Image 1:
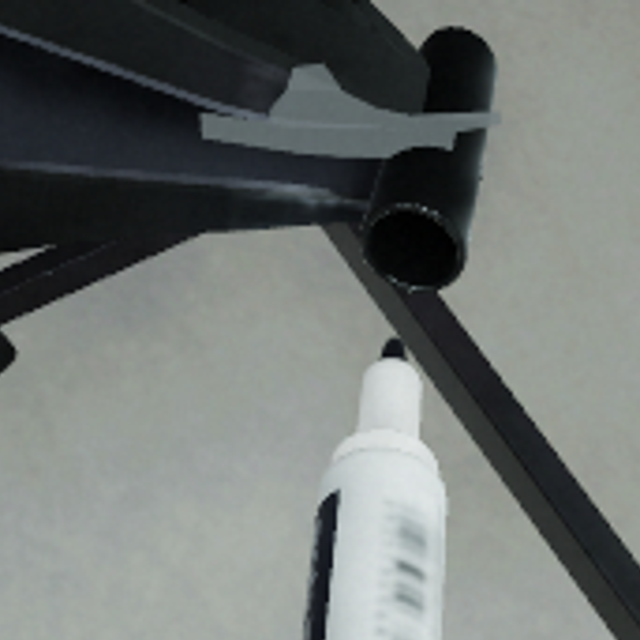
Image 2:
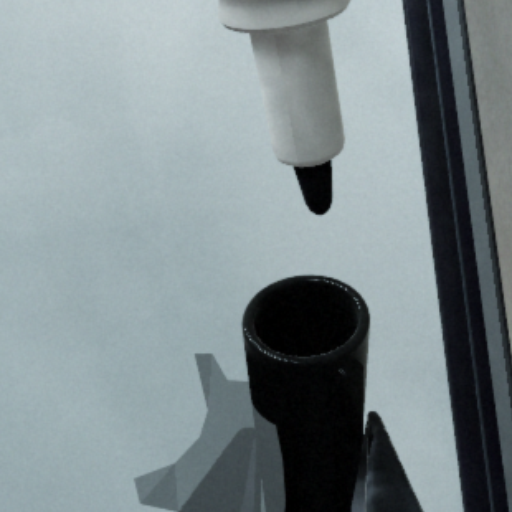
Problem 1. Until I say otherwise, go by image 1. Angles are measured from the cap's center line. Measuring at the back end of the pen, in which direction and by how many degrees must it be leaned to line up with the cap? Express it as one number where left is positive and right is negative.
+6°

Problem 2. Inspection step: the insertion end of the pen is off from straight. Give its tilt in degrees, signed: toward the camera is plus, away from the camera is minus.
-8°

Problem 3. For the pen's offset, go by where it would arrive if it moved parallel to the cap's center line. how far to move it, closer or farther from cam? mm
closer, 1.8 mm
